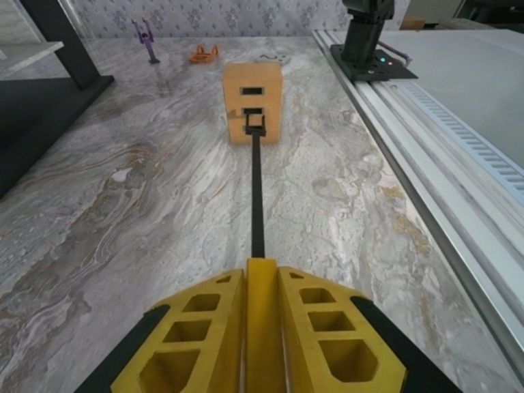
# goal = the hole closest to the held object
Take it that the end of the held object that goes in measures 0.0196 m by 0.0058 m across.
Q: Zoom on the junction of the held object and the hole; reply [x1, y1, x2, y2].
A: [210, 80, 310, 180]
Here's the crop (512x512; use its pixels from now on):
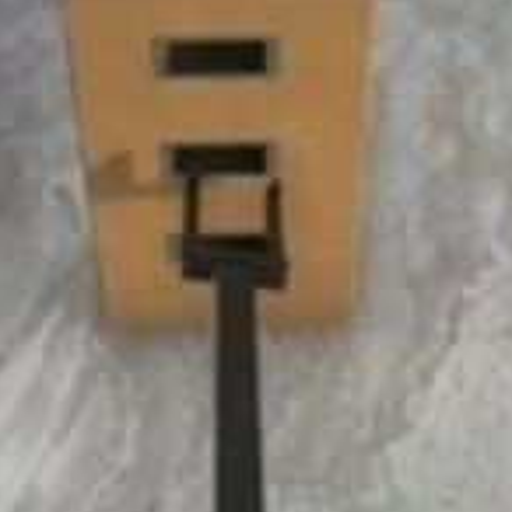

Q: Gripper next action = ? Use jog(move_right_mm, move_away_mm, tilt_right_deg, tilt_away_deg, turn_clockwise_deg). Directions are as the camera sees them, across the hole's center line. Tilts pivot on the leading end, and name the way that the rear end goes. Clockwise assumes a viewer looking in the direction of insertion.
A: jog(-2.7, 0.1, 0, 2, -9)

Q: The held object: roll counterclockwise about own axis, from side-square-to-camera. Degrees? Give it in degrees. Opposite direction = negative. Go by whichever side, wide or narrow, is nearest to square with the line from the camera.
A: -9
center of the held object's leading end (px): (232, 185)
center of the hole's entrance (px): (219, 159)
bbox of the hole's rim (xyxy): [170, 144, 267, 175]
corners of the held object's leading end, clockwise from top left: (186, 165), (282, 178), (277, 204), (183, 192)
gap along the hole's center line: 11 mm
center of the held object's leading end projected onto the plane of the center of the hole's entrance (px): (232, 159)
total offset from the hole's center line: 3 mm
